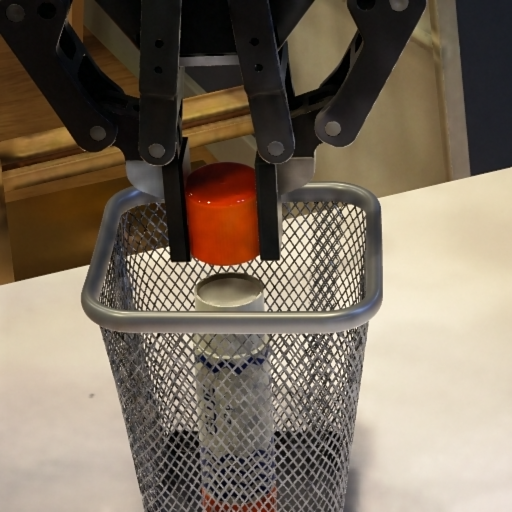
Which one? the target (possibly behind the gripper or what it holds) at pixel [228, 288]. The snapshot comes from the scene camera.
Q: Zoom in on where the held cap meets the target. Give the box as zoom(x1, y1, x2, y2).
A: zoom(150, 140, 340, 330)
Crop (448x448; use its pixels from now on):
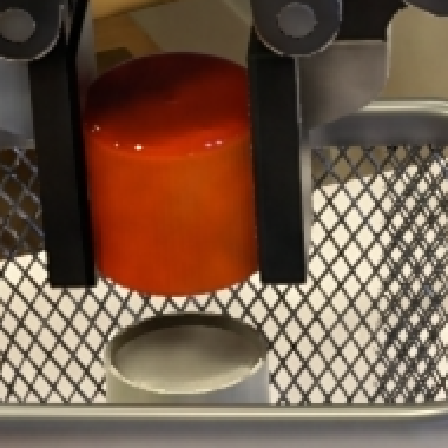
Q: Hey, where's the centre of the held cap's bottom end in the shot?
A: [183, 243]
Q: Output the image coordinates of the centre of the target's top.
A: [186, 351]
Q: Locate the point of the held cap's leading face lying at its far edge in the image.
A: [180, 189]
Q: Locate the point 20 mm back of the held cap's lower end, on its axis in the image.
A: [174, 125]
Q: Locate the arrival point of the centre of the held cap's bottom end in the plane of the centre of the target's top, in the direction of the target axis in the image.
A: [188, 336]
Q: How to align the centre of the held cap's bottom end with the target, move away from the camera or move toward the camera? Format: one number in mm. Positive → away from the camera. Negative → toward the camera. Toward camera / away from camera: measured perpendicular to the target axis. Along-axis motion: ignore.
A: -4.1
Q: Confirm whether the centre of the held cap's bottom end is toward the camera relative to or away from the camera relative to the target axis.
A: Away
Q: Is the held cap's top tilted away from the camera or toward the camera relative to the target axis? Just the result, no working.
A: Toward
